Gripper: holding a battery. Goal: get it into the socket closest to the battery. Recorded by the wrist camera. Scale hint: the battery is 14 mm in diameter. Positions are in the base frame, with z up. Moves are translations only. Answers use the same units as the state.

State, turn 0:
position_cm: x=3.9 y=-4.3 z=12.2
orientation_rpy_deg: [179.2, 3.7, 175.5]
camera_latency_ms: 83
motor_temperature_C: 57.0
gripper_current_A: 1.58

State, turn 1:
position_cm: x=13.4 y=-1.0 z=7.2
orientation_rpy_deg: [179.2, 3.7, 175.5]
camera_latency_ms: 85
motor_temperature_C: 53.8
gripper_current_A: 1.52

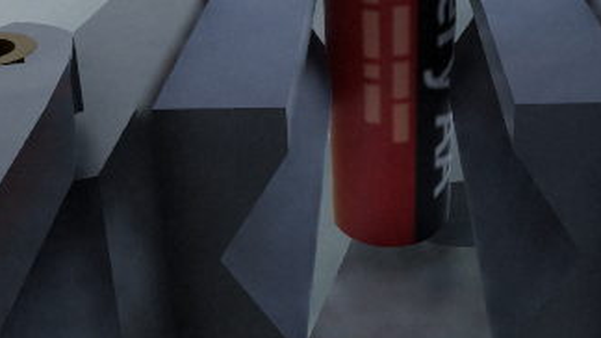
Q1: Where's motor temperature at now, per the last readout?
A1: 53.8 C
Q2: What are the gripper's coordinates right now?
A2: x=13.4 y=-1.0 z=7.2
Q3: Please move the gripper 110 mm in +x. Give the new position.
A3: x=24.4 y=-1.0 z=7.2
